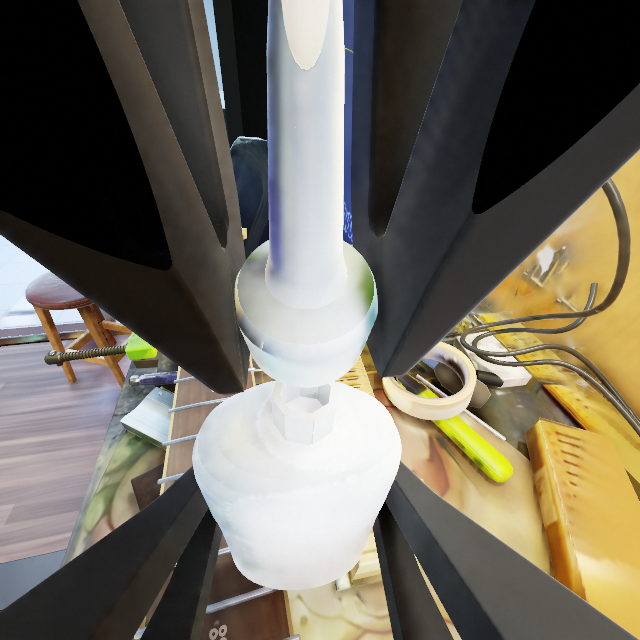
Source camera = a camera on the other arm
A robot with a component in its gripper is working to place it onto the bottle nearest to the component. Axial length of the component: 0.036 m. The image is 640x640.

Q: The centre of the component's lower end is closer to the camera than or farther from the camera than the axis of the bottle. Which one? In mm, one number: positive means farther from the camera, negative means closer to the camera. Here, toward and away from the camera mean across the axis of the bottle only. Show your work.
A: Lower end at (306, 329), bottle at (305, 390)
Gap along the axis ≈ 16.8 mm
Pushed straight on, it lands at (303, 402)
Its miss has a component of 11.3 px closer to the camera
Scale that way ≈ 4.66 px/mm
Offset = 11.3 / 4.66 = 2.4 mm
Answer: -2.4
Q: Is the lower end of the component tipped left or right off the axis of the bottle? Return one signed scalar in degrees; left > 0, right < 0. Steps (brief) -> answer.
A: Lower end at (306, 329)
10 mm back along its center line: (306, 289)
If it were straight, that would be at (308, 266)
The difference has a component of 1.4 px left
At about 8.75 px/mm, that's 1.4 / 8.75 = 0.2 mm
Its top leans asin(0.2 / 10) = 1° that way, so its lower end points right
Answer: -1
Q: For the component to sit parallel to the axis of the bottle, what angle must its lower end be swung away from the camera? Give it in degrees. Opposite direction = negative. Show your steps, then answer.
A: If it were straight, the component would be seen about 49° from end-on
It's seen about 26° from end-on
Its top leans 49 - 26 = 23° closer to the camera, so its lower end points farther from the camera
Answer: -23
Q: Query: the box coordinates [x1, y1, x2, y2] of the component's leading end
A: [246, 281, 364, 387]
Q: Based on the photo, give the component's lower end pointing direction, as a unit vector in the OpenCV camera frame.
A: [-0.04, 0.47, 0.88]
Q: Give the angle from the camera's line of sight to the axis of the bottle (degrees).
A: 38°
